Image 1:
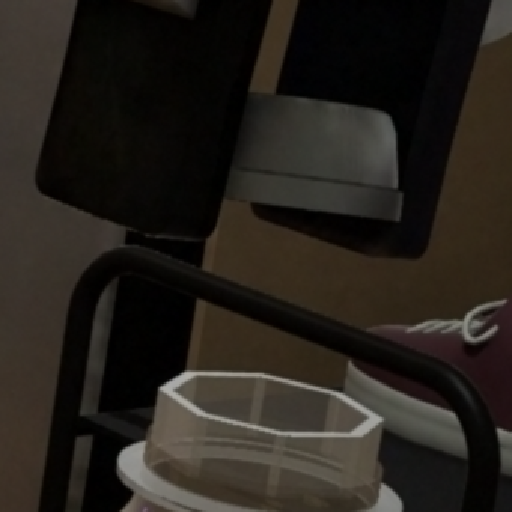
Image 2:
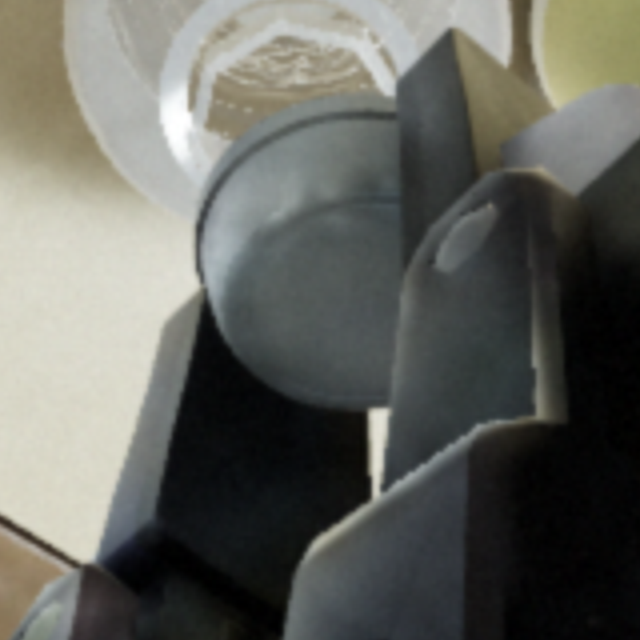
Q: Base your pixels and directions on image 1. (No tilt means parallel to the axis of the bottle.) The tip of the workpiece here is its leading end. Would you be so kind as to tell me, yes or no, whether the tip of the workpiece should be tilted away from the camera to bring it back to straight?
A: Yes
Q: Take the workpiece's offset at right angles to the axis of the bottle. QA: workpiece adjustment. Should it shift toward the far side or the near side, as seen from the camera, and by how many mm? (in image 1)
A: Near side, 3 mm
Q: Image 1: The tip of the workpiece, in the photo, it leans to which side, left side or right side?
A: right
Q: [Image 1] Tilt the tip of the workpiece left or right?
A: Left
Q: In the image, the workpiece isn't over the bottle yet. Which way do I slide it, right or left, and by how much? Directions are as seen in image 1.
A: Right, 5 mm
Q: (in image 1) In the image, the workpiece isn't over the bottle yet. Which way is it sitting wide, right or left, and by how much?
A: Left, 5 mm
